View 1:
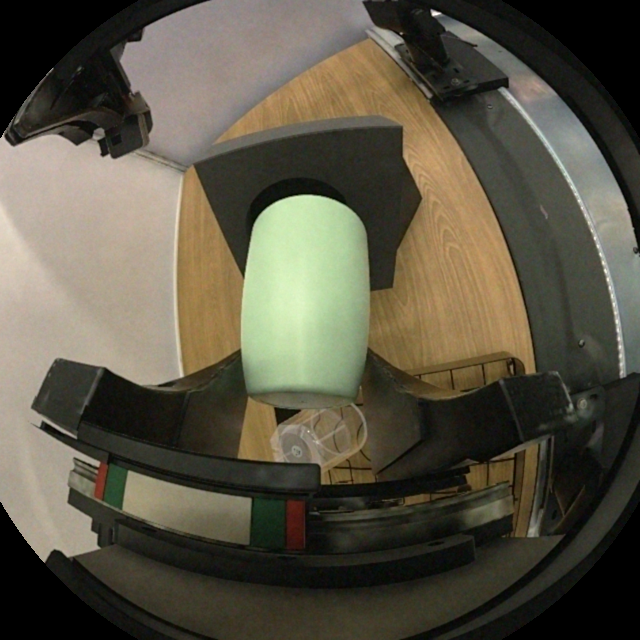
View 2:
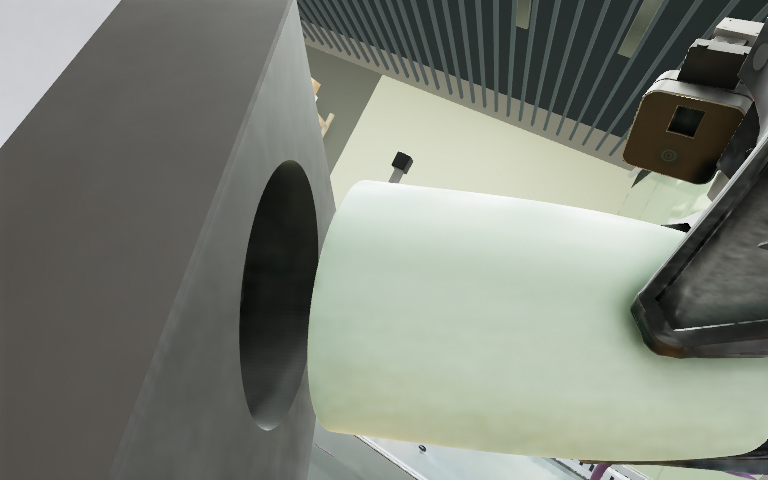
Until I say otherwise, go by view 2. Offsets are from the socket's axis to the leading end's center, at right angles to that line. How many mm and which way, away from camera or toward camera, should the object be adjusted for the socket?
5.2 mm toward the camera.

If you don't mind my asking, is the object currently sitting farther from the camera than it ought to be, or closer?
farther

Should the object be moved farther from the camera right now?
No

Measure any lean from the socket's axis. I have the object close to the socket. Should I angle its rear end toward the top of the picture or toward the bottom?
Top

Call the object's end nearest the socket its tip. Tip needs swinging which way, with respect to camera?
Toward the camera.

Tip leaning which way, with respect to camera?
Away from the camera.

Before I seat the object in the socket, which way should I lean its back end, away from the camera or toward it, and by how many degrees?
Away from the camera, by 10 degrees.

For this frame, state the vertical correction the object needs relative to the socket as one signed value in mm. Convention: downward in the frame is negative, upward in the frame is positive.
+2.5 mm
